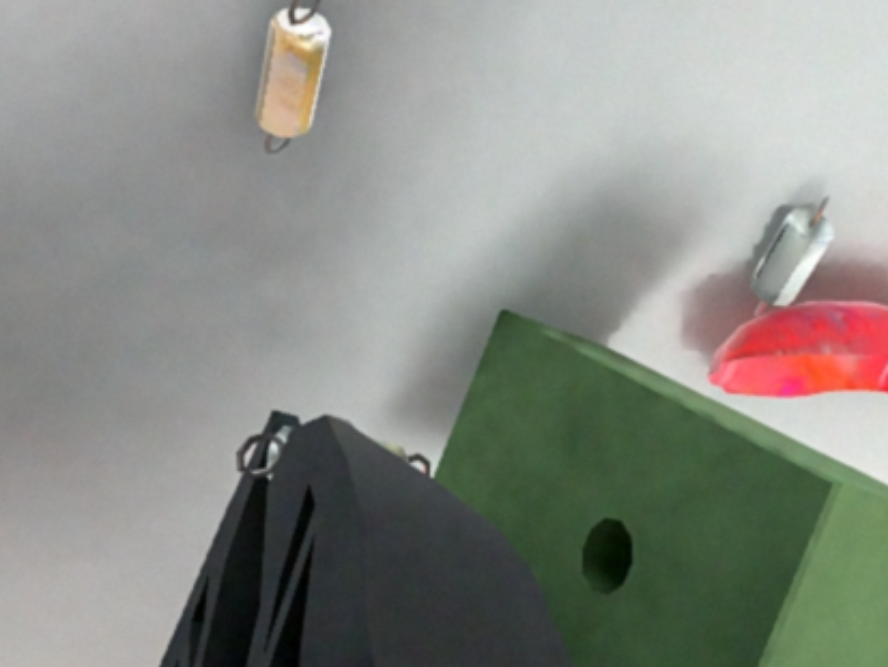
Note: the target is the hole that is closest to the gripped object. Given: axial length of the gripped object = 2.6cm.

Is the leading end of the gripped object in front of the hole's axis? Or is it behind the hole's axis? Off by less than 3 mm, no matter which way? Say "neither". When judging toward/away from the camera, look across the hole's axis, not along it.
behind
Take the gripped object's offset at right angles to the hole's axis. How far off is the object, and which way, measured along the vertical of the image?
4 mm toward the top
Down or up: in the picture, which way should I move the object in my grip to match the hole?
down
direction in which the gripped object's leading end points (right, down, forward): [0.82, 0.23, 0.53]
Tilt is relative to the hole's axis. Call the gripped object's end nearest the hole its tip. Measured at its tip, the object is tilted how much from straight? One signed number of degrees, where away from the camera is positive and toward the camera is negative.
+5°
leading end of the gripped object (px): (430, 477)
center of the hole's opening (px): (606, 555)
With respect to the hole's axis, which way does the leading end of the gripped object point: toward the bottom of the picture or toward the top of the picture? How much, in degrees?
6° up
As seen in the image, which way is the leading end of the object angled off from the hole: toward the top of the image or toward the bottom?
top
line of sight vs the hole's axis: 49°
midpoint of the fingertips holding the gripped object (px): (339, 449)
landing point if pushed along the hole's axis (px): (583, 519)
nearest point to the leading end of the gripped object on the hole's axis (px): (448, 515)
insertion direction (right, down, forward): [0.84, 0.32, 0.43]
